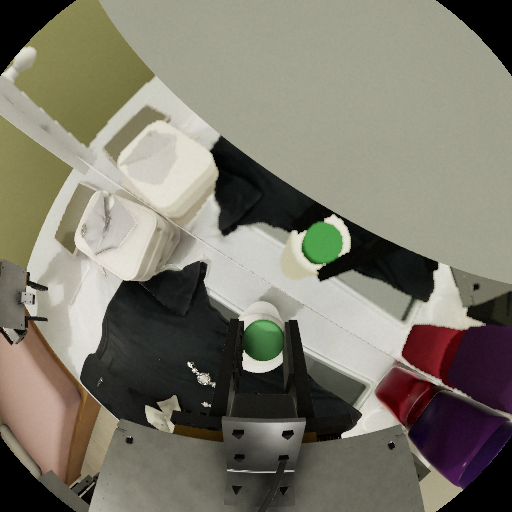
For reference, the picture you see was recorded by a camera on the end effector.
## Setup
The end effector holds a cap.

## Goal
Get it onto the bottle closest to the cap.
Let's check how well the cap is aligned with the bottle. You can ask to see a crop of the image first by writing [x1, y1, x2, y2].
[210, 270, 320, 380]
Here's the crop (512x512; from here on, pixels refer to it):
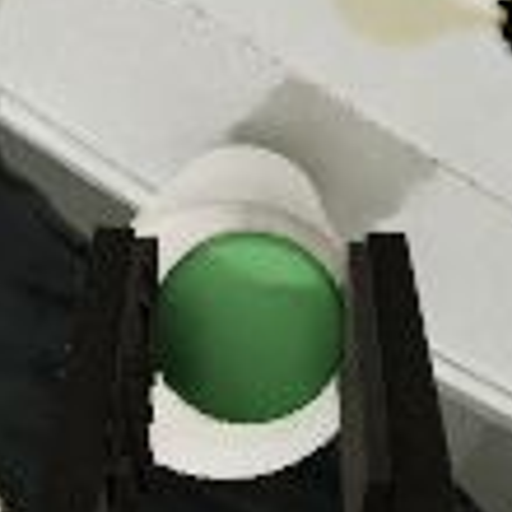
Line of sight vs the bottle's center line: 16°
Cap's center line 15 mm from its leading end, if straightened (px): (247, 331)
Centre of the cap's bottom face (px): (247, 311)
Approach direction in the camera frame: [0.03, 0.14, 0.99]
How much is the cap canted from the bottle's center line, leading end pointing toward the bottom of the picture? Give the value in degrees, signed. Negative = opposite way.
6
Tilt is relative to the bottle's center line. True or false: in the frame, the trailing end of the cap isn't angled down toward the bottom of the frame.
True
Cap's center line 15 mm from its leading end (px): (247, 322)
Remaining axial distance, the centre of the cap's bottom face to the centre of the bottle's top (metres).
Hard to tell at this size: probably 0.0150 to 0.0370 m. A closer look would settle it.
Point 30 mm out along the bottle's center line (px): (220, 413)
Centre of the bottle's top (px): (224, 366)
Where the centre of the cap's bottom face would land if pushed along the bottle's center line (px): (248, 290)
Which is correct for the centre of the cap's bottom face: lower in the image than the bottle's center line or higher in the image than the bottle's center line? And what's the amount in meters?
0.0162 m higher
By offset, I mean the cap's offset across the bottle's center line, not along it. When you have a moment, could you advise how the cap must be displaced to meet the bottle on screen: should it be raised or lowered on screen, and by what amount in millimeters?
Lowered, 16.2 mm
